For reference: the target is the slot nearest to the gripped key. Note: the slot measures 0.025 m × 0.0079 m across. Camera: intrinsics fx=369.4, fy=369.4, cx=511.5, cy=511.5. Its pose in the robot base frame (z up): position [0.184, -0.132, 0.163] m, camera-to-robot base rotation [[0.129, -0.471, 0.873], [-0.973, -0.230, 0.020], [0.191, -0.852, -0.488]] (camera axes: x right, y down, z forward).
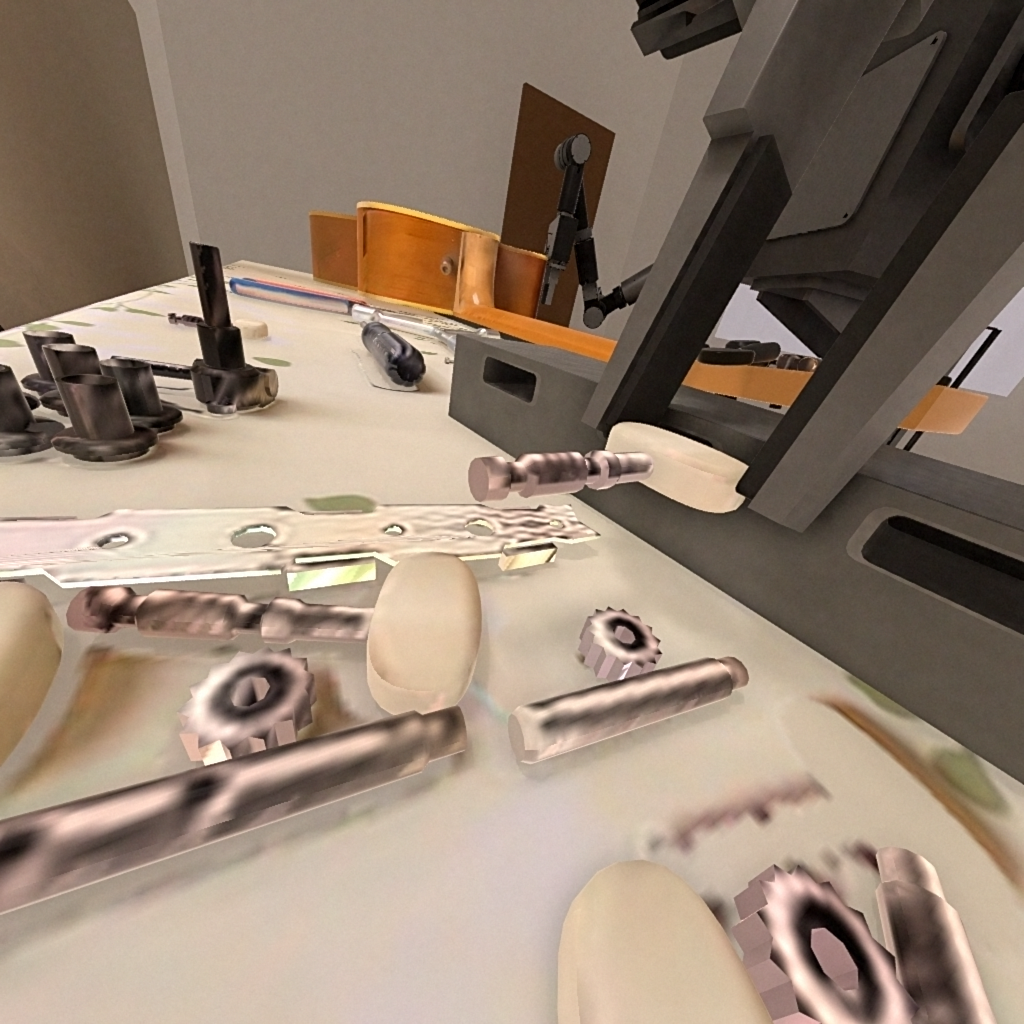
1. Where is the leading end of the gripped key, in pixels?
[695, 460]

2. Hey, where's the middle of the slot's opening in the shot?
[651, 439]

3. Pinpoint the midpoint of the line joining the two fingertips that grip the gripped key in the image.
[680, 464]

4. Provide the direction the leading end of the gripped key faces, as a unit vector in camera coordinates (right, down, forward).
[0.84, -0.13, 0.53]

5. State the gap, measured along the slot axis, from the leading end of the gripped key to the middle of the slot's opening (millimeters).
8.4 mm

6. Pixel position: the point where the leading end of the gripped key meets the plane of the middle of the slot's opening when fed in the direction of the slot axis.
[716, 456]

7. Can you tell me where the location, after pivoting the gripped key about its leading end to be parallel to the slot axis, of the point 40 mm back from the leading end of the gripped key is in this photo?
[515, 494]

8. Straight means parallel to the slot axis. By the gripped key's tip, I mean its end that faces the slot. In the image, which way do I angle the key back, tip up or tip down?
Tip up

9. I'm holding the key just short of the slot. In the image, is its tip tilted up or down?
Down

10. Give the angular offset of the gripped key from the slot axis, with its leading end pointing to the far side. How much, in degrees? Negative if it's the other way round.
-6

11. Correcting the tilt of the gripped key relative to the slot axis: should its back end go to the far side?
no

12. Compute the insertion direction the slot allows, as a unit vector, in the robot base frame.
[0.71, -0.70, 0.00]

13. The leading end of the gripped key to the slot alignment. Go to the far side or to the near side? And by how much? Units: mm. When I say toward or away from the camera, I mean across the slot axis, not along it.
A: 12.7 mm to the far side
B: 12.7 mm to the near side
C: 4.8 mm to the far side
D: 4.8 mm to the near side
A

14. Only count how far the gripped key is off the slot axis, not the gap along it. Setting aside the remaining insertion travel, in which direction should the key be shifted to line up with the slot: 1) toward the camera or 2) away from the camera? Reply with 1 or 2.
2
